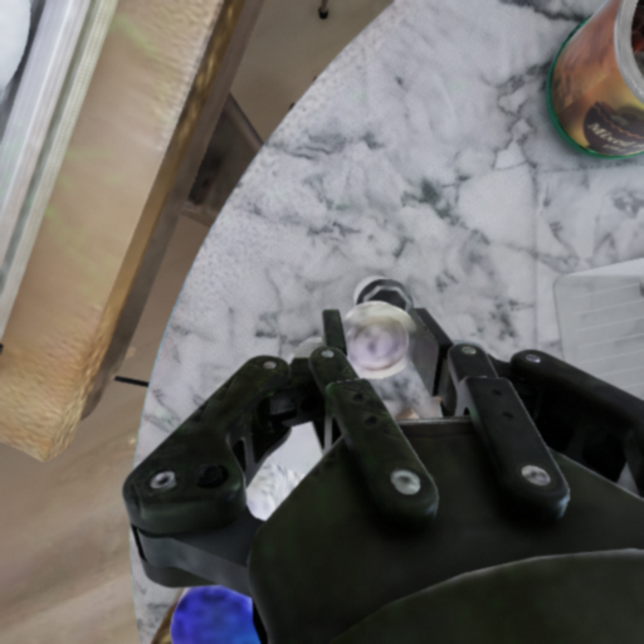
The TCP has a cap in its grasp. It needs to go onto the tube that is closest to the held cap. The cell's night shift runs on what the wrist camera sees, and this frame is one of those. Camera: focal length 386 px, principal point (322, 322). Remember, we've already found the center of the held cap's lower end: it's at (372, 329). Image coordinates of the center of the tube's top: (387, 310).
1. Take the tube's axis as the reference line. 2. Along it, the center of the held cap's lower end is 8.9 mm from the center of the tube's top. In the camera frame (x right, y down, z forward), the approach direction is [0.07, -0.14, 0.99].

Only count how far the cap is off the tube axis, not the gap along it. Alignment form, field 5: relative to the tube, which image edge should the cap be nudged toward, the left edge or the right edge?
Right edge
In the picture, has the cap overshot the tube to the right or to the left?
It has overshot to the left.
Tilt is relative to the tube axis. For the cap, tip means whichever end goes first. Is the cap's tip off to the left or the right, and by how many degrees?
The left, 5°
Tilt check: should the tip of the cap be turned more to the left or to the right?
right
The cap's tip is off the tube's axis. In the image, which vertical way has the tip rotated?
Up
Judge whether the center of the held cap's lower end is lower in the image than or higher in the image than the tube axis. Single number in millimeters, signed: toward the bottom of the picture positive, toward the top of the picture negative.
8
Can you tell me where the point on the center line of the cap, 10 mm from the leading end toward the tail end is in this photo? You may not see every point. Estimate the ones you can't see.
(376, 340)
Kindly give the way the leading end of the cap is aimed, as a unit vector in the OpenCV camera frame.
[-0.02, -0.45, 0.89]
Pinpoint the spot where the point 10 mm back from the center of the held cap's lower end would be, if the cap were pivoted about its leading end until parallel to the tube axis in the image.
(374, 333)
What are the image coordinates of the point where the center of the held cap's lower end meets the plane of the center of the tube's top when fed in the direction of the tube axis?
(371, 326)
